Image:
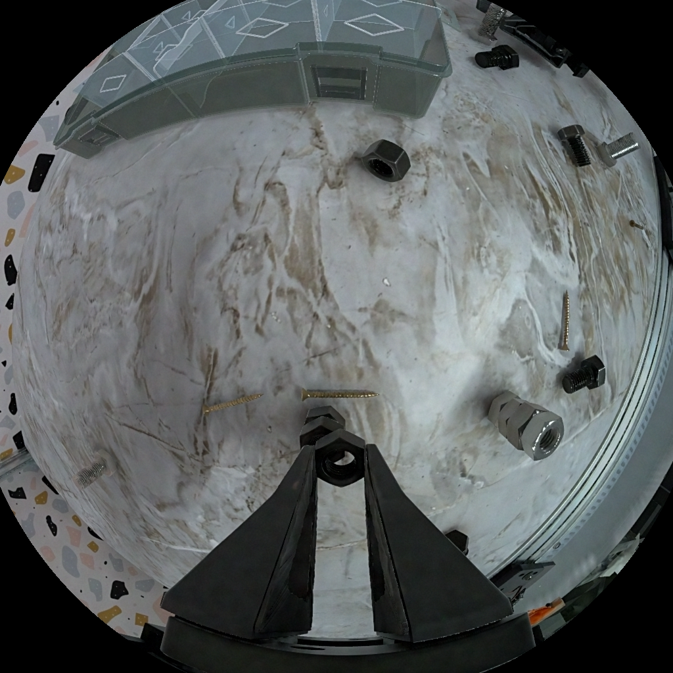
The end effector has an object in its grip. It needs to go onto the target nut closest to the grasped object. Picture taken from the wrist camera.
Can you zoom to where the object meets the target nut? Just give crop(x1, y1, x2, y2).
crop(260, 380, 400, 520)
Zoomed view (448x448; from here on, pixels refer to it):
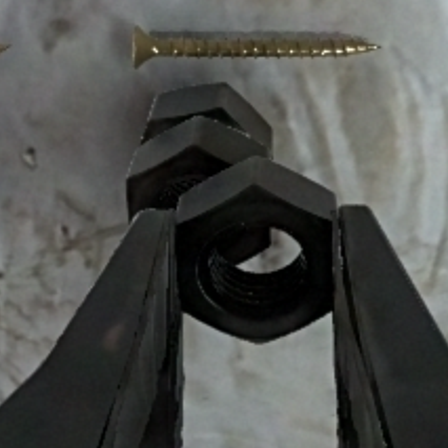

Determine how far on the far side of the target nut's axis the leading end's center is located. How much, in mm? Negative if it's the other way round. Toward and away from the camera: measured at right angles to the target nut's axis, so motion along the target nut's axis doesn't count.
-2.6

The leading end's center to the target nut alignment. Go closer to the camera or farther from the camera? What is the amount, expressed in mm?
farther, 2.6 mm

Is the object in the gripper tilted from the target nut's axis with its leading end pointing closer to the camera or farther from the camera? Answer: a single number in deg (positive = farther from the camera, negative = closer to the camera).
7

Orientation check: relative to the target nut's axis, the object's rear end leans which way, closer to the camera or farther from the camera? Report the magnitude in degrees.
closer, 7 deg

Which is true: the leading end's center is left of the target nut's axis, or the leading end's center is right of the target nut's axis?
right
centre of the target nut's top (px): [197, 218]
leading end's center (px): [259, 231]
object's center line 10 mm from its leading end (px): [257, 265]
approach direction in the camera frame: [0.04, -0.13, 0.99]
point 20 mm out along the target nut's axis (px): [183, 301]
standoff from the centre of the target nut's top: 5.8 mm
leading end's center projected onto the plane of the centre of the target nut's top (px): [259, 209]
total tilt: 7 deg
